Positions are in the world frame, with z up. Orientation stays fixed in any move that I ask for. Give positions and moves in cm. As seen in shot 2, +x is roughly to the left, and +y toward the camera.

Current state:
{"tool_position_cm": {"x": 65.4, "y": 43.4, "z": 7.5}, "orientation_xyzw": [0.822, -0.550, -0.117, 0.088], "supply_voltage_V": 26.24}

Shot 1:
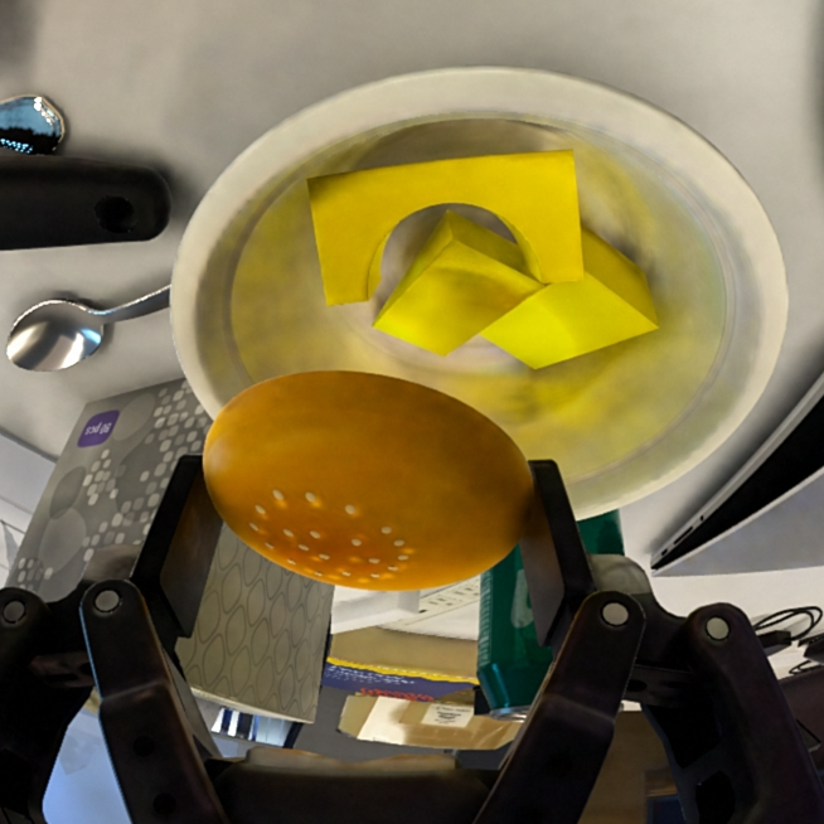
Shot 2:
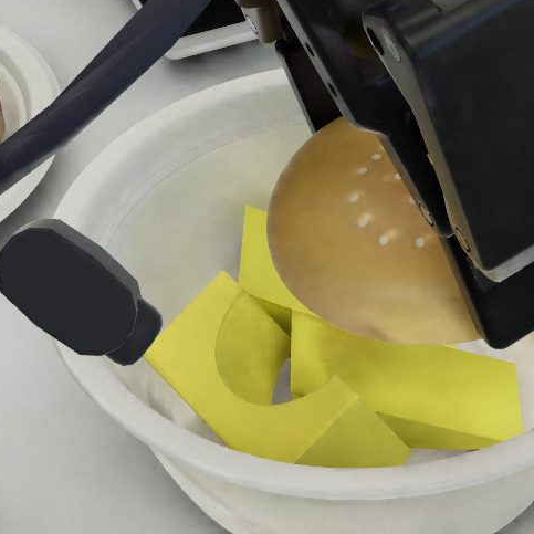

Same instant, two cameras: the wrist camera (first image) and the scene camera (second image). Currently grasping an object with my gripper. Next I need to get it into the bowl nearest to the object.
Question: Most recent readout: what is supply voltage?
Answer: 26.24 V
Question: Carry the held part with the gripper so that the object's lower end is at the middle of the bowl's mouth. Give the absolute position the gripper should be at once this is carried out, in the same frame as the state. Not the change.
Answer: {"x": 67.1, "y": 41.4, "z": 5.2}
